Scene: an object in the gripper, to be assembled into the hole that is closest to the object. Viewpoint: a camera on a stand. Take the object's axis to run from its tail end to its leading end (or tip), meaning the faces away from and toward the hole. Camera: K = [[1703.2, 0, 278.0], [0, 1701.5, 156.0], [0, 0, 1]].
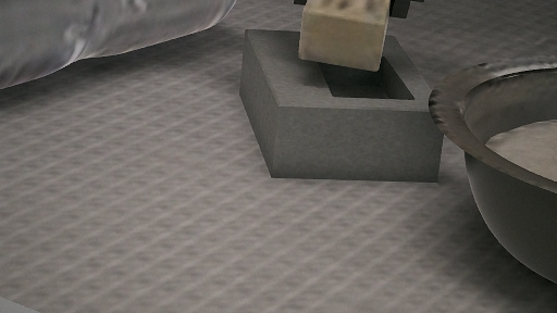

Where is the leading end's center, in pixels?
(346, 33)

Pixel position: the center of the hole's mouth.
(361, 75)

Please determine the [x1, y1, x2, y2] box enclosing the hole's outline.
[309, 53, 415, 100]

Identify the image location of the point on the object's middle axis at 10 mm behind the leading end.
(350, 6)

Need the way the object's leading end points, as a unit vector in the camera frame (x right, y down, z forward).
[-0.09, 0.82, 0.57]

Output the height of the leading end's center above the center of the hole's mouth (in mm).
13

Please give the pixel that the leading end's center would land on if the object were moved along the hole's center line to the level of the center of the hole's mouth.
(342, 69)

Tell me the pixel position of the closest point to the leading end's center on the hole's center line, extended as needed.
(365, 38)

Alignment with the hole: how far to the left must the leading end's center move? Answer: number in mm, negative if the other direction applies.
-6

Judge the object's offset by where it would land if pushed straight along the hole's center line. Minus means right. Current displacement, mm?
6 mm

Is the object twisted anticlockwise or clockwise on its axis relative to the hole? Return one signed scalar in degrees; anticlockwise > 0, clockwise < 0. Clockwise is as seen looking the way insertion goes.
-17

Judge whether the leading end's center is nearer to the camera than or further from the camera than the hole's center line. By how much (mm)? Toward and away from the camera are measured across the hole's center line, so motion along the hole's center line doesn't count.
4 mm further

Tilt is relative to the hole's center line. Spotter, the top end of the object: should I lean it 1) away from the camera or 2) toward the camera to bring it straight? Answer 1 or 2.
1
